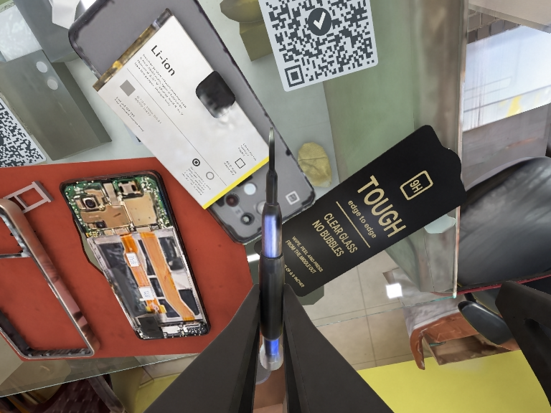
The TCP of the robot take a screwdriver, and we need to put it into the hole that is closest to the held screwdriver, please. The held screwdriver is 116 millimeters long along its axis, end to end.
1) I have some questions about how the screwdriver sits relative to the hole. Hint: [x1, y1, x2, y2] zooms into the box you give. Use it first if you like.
[190, 243, 360, 413]
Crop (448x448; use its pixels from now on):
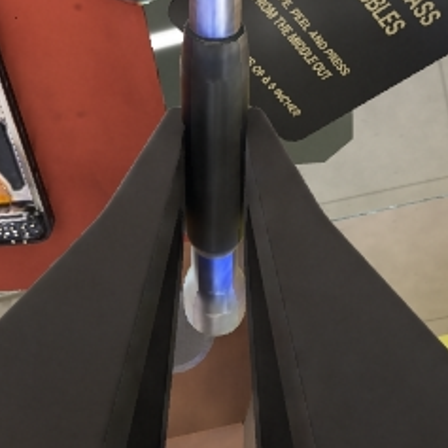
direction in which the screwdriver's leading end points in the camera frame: [0.00, 0.92, 0.39]
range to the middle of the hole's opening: 16.4 cm
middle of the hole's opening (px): [173, 326]
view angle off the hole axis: 31°
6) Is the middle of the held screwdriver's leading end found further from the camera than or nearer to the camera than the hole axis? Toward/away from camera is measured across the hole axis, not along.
nearer
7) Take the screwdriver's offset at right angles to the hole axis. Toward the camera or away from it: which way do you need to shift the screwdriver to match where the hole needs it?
Away
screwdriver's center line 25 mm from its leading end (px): [214, 218]
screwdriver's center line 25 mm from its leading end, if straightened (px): [214, 217]
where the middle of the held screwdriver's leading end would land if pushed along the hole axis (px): [215, 368]
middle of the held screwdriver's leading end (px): [215, 305]
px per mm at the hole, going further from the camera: 4.6
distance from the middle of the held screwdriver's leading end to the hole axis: 12.8 mm
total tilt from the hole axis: 0°
